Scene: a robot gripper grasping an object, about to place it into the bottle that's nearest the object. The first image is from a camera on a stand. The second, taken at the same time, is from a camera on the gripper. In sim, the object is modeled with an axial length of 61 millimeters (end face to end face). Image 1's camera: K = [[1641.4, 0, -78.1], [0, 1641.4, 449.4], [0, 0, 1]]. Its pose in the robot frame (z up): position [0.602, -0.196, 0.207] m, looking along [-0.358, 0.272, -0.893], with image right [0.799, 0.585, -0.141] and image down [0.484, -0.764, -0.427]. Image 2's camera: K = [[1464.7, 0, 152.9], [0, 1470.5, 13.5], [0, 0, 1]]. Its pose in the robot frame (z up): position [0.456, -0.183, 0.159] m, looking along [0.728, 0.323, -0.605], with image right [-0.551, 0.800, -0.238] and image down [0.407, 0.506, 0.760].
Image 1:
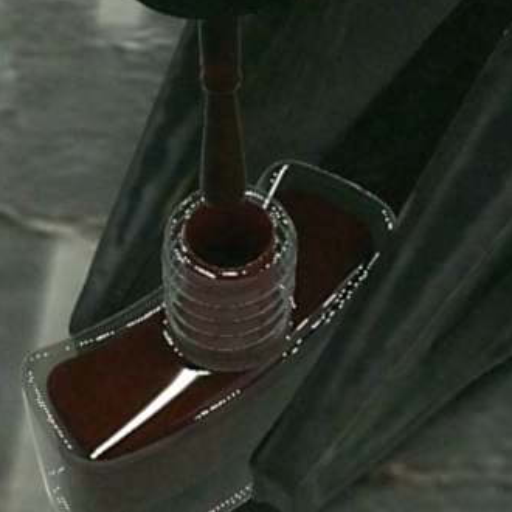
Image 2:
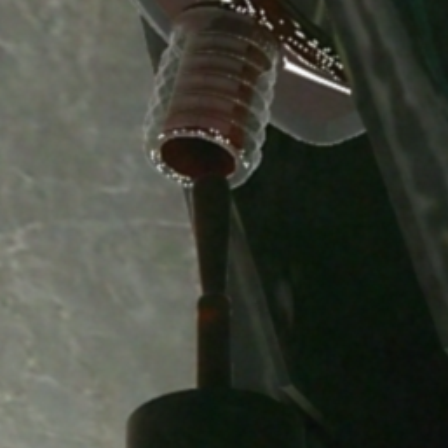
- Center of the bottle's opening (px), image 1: (228, 232)
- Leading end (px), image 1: (224, 200)
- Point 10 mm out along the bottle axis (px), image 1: (231, 166)
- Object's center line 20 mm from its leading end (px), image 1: (218, 13)
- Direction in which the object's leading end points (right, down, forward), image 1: [0.16, 0.61, 0.77]
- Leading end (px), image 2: (211, 180)
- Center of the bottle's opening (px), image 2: (197, 159)
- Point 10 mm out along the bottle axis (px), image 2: (173, 248)
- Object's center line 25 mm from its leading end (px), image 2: (212, 427)
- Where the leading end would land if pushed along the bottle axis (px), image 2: (216, 161)
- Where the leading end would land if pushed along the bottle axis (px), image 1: (223, 214)
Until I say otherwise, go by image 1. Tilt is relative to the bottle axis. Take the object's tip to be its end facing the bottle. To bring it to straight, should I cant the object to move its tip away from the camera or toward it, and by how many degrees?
Tip away from the camera, 12°
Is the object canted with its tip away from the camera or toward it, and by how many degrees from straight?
Tip toward the camera, 12°
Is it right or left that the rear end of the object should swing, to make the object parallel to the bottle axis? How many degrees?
Right, 3°
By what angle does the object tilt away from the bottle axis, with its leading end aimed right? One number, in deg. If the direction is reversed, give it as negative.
+3
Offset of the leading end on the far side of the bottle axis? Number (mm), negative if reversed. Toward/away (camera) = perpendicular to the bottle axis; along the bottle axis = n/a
+1.8
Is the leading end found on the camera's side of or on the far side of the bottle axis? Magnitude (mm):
Far side, 1.8 mm
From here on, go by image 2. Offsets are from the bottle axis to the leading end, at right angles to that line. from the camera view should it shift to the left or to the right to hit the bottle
to the left
